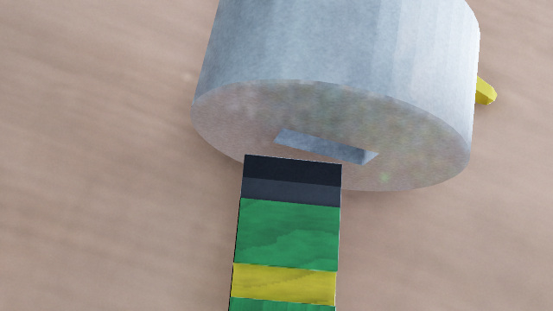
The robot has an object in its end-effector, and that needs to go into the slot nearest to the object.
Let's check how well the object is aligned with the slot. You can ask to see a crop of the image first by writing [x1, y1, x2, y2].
[140, 21, 430, 311]
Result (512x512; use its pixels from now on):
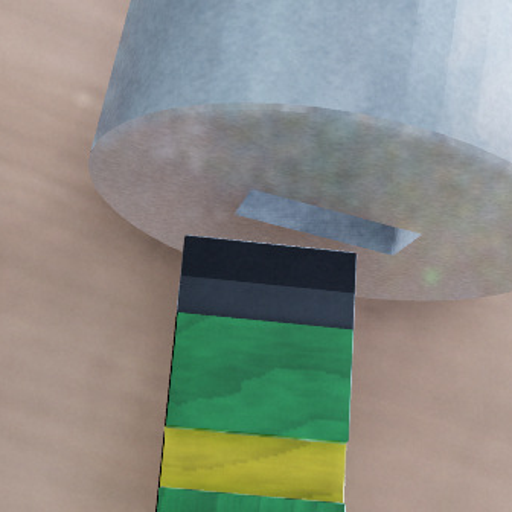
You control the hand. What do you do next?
Swing the object's back end 6° left, pivoting on its leading end. Roll it 8° clockwise, as seen from its back end. Move the object 8.7 mm right. Then guide it straight in.
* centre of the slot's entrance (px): [325, 224]
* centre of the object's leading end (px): [267, 254]
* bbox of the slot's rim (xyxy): [234, 189, 422, 255]
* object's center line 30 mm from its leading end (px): [253, 435]
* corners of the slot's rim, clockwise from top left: [251, 189], [422, 234], [393, 255], [234, 214]
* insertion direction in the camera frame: [0.19, -0.93, 0.32]
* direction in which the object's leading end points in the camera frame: [0.08, -0.94, 0.33]
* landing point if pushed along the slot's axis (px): [275, 215]
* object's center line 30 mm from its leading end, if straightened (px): [232, 433]
